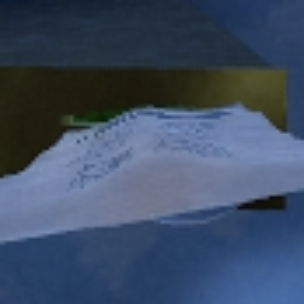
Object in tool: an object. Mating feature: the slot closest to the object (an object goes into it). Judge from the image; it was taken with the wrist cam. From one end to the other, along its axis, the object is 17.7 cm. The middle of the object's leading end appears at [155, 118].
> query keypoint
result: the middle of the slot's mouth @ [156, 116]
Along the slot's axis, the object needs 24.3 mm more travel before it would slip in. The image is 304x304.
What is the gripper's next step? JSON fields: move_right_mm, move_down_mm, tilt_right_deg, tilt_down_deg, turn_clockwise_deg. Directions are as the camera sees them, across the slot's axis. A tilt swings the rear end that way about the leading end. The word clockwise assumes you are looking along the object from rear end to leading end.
{"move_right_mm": 0.6, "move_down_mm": 0.4, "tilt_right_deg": 1, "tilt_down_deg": 0, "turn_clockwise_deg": 0}
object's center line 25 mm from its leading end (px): [154, 123]
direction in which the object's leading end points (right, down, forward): [0.06, -0.04, 1.00]
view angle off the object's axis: 1.7°
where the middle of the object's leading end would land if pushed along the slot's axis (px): [153, 114]
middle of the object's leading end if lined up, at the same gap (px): [158, 120]
